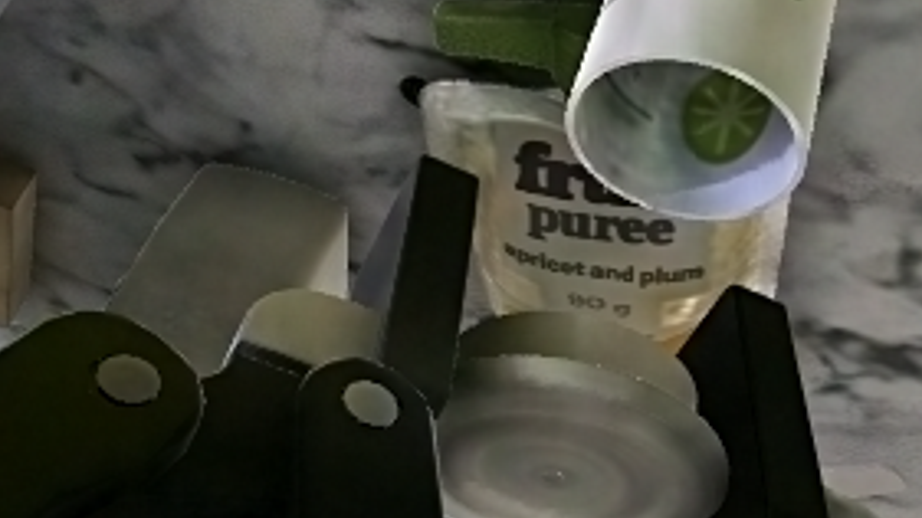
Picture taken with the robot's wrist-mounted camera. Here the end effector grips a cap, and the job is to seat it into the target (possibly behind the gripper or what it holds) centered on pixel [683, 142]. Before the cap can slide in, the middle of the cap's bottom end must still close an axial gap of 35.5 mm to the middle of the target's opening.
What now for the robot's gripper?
Tilt the cap's tail end 6° left and 4° to the far side, pivoting on its leading end. Move the cap 5.1 mm right and 2.5 mm to the near side. Then slide it straight in.
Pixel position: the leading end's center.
(569,387)
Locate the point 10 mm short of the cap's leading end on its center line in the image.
(554,470)
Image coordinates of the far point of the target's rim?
(663,209)
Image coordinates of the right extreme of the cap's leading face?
(694,412)
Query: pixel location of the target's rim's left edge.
(573,111)
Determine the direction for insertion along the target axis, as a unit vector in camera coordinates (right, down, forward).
[0.25, -0.76, 0.60]
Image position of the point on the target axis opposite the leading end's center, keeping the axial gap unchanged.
(618,390)
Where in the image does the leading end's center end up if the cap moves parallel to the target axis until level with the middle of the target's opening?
(640,143)
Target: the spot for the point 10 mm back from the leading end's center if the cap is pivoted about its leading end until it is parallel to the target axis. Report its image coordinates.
(545,470)
